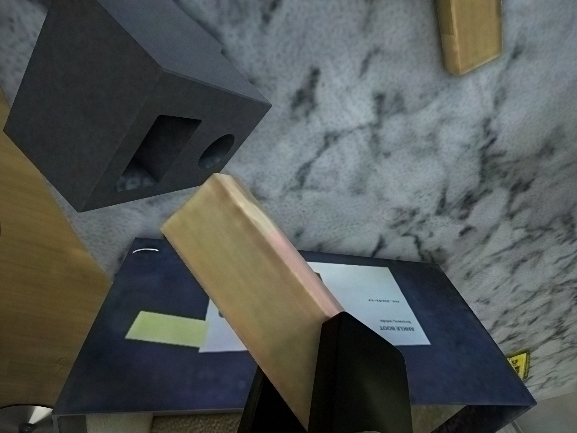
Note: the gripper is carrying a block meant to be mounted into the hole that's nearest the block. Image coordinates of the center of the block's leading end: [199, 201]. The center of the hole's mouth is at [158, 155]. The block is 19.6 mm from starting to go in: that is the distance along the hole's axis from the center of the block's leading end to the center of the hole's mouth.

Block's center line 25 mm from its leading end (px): [249, 265]
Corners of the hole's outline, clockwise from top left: [159, 114], [202, 120], [157, 184], [110, 193]
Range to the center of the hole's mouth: 10.2 cm
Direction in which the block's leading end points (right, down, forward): [-0.62, -0.77, 0.15]
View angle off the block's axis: 69°
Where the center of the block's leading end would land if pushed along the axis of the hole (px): [156, 155]
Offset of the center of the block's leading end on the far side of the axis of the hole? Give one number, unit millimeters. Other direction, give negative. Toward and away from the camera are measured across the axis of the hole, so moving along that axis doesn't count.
-0.4
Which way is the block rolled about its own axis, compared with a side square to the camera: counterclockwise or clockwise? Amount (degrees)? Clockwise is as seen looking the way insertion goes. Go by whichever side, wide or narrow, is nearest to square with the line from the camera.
26° counterclockwise
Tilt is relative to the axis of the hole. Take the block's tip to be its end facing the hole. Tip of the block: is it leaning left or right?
Right.
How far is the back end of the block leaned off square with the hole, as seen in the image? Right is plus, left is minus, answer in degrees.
-6°
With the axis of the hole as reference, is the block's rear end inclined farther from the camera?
No
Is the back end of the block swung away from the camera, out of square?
No
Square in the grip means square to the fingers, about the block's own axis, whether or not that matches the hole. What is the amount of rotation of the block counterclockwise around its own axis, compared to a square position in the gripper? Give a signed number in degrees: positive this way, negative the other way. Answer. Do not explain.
-18
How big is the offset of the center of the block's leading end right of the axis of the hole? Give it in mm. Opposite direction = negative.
-0.5
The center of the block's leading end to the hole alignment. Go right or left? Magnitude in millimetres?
0.5 mm right
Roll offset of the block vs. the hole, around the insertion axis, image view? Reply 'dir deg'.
cw 8
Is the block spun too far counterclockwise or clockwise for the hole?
Clockwise
